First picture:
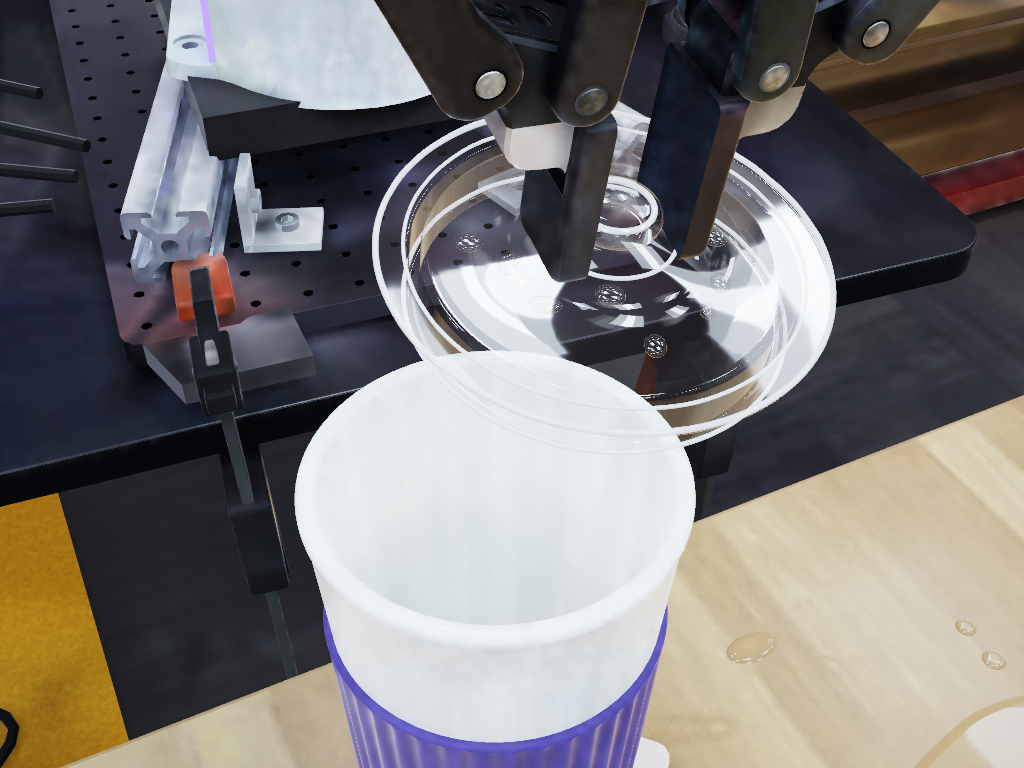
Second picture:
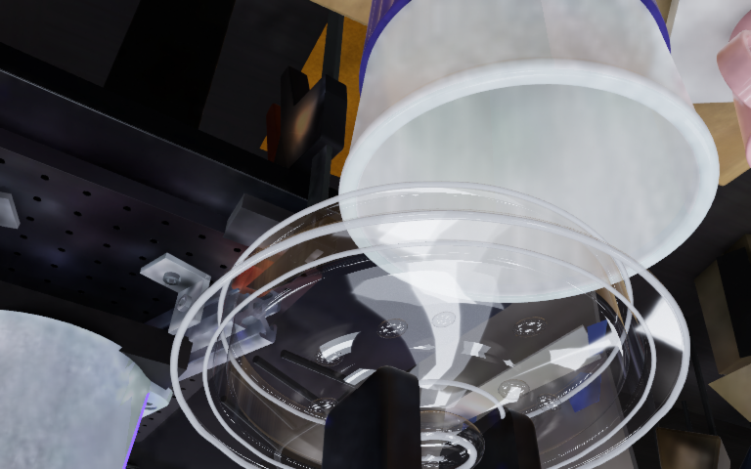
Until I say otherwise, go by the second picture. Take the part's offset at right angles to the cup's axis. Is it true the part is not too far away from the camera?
Yes

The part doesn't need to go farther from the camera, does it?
Yes, it does.

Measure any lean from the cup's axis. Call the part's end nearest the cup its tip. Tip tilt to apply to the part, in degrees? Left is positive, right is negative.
-4°

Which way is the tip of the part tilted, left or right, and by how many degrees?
Left, 4 degrees

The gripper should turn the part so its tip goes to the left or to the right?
So the tip goes to the right.

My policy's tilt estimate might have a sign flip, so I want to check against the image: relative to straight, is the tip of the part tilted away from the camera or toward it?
The tip is tilted away from the camera.

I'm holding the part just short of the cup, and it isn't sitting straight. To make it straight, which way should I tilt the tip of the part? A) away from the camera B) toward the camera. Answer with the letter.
B

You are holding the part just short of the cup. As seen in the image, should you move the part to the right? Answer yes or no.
Yes
